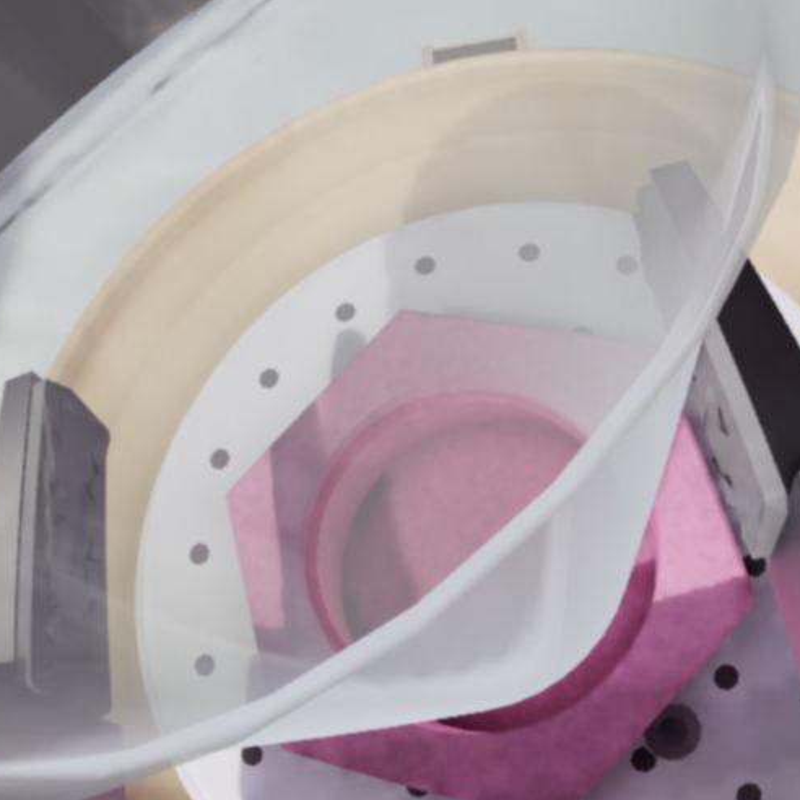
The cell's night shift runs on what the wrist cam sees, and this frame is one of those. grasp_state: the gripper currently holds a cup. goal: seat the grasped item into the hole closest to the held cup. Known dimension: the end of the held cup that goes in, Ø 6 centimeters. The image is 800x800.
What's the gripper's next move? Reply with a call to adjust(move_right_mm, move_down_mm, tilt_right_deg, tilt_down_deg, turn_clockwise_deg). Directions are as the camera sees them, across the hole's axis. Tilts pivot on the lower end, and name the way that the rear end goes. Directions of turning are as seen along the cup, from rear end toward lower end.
adjust(0.5, -0.8, 2, 3, 0)
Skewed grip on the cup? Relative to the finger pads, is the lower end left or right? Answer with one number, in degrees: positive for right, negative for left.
0.7
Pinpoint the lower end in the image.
(464, 544)
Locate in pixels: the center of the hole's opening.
(472, 546)
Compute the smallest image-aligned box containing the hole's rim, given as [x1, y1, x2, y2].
[298, 374, 659, 733]
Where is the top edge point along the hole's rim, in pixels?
(470, 374)
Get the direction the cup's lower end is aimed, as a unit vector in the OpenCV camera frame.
[0.23, 0.36, 0.90]
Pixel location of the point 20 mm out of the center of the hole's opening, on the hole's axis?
(448, 519)
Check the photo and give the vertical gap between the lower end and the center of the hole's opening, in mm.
4.9 mm
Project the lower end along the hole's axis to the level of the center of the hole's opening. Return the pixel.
(469, 550)
